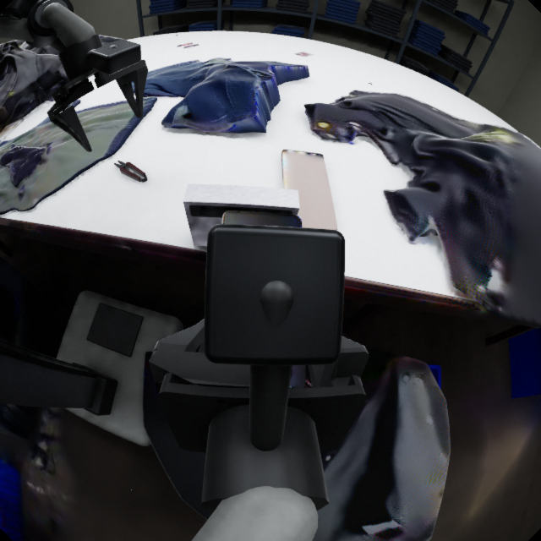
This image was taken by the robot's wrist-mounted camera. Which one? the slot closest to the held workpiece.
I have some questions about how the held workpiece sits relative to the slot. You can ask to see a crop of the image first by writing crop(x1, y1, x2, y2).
crop(170, 140, 380, 350)
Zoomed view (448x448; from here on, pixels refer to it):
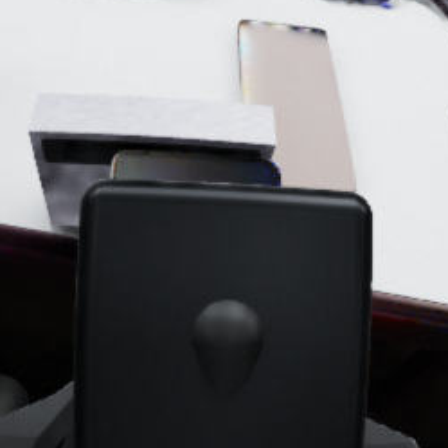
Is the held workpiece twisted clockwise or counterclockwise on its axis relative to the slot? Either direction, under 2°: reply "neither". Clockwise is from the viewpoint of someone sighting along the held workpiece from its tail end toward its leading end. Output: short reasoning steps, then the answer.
Across its leading end, its midline runs from x=118, y=153 to x=274, y=163
Matched to the slot, that would run from x=118, y=152 to x=274, y=163
So it's rolled about 1° counterclockwise
Answer: neither
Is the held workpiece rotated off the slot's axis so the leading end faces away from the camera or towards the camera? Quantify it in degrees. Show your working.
Leading end at x=197, y=157
10 mm back along its center line: x=196, y=176
If it were straight, that would be at x=196, y=174
The difference has a component of 1.7 px away from the camera
At about 1.36 px/mm, that's 1.7 / 1.36 = 1.2 mm
Its tail end leans asin(1.2 / 10) = 7° that way, so its leading end points towards the camera
Answer: 7° towards
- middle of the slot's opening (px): x=150, y=155
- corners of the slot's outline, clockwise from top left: x=60, y=141, x=241, y=151, x=236, y=170, x=63, y=161
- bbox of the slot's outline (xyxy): [60, 141, 241, 170]
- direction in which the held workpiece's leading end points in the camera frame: [0.02, -0.94, 0.34]
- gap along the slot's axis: 0.8 mm
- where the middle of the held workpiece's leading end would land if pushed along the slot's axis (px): x=197, y=156
